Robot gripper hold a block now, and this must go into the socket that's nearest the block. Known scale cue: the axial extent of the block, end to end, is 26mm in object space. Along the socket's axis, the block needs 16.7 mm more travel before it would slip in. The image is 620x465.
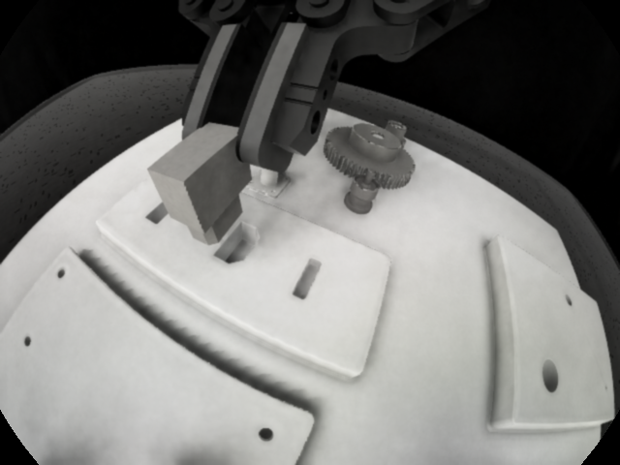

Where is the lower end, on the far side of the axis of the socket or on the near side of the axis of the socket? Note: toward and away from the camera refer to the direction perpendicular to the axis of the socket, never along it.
near side
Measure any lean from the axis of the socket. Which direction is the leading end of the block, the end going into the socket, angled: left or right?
right
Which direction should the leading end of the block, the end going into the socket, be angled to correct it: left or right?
left
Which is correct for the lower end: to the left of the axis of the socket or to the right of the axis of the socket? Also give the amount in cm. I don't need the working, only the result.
left, 0.59 cm
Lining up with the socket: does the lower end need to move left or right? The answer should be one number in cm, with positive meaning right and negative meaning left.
0.59
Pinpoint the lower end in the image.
[220, 222]
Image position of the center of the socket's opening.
[239, 242]
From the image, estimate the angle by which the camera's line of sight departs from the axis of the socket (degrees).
38 degrees
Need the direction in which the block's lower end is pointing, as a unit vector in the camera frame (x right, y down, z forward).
[-0.05, 0.61, 0.79]
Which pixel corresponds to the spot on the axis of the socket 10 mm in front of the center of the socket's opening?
[238, 224]
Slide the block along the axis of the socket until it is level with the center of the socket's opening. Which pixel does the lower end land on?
[224, 255]
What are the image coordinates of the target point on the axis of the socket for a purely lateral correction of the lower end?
[238, 209]
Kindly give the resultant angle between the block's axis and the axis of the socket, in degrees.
9 degrees
